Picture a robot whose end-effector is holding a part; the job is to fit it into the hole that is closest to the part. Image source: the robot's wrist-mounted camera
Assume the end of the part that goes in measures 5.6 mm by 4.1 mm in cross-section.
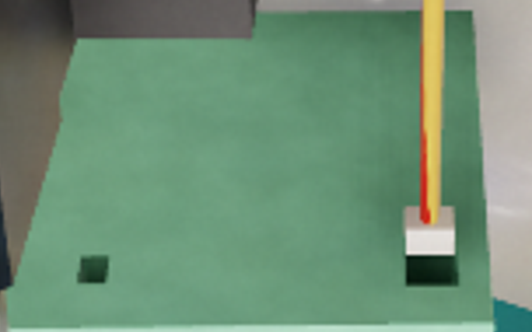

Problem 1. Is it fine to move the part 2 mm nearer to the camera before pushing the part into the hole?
Yes. It's already straight, so go ahead.
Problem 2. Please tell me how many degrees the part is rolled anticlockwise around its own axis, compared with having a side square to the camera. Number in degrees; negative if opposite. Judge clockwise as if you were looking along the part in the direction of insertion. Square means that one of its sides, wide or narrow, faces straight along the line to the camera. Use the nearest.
3
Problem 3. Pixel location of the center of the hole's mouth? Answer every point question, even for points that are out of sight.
(431, 266)
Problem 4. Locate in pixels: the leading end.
(429, 242)
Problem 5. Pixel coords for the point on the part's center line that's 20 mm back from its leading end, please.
(431, 149)
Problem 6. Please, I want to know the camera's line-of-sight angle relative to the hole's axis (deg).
28
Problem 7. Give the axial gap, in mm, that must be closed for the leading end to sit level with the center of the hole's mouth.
1 mm
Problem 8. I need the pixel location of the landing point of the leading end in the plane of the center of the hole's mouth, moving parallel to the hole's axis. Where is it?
(428, 248)
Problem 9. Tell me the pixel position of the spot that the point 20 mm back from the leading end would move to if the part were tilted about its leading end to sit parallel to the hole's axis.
(433, 151)
